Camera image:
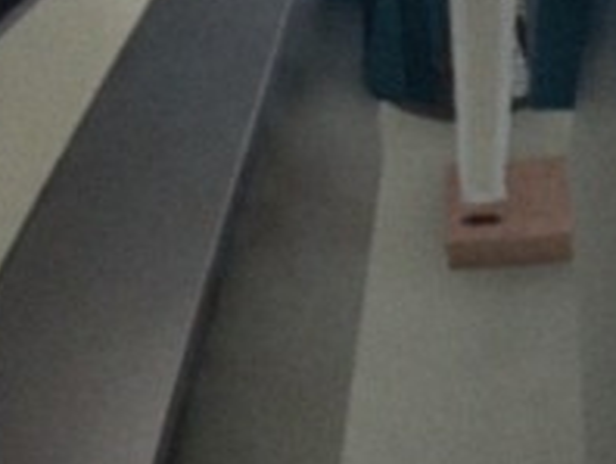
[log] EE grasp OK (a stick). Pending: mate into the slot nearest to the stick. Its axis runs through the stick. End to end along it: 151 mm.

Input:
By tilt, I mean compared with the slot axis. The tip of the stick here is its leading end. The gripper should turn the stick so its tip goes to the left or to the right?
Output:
So the tip goes to the right.

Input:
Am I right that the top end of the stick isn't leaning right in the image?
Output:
No

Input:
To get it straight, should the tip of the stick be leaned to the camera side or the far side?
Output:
Lean it 10° to the camera side.

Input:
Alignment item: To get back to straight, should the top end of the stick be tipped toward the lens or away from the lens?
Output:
The top end should be tipped 10° away from the lens.

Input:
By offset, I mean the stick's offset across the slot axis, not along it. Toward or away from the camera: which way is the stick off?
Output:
Toward the camera

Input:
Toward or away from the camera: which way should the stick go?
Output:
Away from the camera
